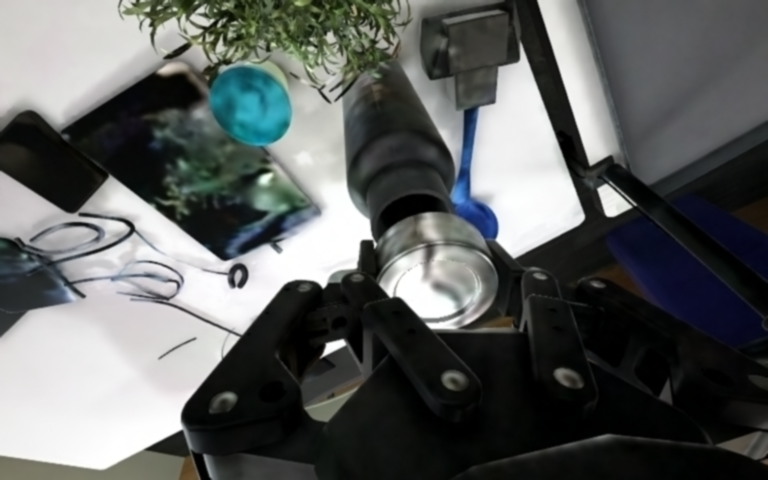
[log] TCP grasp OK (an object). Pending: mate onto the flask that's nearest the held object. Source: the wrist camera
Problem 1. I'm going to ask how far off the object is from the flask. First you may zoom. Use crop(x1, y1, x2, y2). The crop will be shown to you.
crop(320, 140, 500, 320)
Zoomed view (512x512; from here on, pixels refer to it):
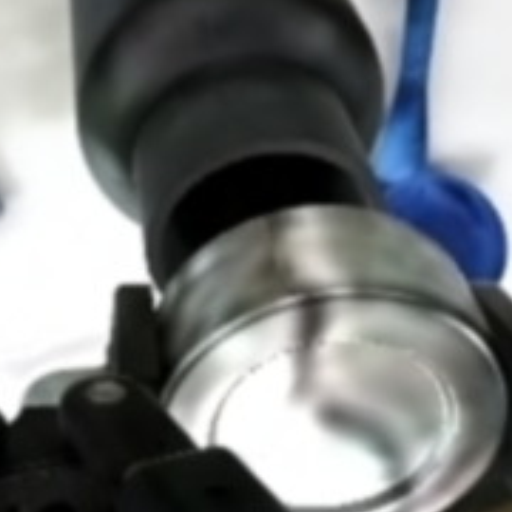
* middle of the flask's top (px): [267, 244]
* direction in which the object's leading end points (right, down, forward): [-0.05, -0.58, 0.81]
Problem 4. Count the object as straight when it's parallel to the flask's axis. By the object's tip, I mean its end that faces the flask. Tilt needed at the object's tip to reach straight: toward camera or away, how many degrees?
Toward, 7°
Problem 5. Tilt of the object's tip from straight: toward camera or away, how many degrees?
Away, 7°
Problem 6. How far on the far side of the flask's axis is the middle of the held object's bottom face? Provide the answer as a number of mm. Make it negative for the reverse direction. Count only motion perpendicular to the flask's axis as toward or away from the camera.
+1.2
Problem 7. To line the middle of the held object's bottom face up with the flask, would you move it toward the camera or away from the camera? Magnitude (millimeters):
1.2 mm toward
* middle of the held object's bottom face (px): [308, 341]
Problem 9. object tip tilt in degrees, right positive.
2
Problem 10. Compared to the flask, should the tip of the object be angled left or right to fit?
Left.
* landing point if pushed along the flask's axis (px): [279, 245]
